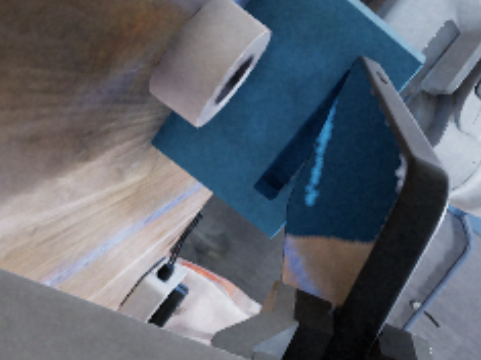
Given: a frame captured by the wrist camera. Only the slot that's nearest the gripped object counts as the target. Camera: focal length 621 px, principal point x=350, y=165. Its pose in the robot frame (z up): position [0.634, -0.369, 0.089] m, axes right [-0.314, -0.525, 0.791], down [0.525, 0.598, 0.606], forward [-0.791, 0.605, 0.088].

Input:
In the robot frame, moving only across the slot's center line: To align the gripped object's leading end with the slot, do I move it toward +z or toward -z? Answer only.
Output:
-z
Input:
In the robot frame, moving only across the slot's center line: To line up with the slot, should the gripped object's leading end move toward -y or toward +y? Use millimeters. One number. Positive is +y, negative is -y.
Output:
14
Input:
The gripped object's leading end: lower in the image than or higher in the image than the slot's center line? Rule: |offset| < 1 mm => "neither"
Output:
higher
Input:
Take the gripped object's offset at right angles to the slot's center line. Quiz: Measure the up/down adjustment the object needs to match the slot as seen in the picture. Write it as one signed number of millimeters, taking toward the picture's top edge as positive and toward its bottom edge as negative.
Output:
-8 mm
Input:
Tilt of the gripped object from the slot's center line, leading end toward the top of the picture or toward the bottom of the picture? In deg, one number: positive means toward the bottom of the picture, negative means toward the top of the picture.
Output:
2
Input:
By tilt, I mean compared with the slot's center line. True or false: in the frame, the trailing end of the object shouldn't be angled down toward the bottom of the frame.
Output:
False
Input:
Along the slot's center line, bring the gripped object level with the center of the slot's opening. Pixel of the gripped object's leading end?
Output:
x=336, y=125
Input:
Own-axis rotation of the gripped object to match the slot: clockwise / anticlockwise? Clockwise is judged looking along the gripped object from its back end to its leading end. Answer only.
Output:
clockwise
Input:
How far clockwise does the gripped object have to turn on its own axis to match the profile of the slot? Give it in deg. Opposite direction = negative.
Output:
13
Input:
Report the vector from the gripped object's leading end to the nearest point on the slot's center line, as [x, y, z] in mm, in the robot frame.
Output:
[3.9, 14.3, -7.1]
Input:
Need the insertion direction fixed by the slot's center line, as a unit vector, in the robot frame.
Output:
[-0.96, 0.27, 0.00]
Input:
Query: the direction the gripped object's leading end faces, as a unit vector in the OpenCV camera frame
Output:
[-0.06, -0.32, 0.94]
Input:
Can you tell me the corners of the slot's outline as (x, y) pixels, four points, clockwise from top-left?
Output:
x=349, y=67, x=370, y=85, x=272, y=202, x=252, y=186
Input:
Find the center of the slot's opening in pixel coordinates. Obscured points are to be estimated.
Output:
x=308, y=138
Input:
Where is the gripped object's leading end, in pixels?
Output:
x=331, y=133
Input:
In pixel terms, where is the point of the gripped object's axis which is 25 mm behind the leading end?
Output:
x=333, y=149
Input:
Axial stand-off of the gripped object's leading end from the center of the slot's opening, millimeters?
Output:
Hard to tell at this size: roughly 5 to 38 mm. A closer look would help.
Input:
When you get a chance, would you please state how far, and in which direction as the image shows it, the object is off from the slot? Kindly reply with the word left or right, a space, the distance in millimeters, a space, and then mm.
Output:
right 15 mm
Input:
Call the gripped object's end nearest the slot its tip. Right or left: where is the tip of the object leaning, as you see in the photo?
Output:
left
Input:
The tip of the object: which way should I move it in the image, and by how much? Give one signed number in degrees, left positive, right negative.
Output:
-13°
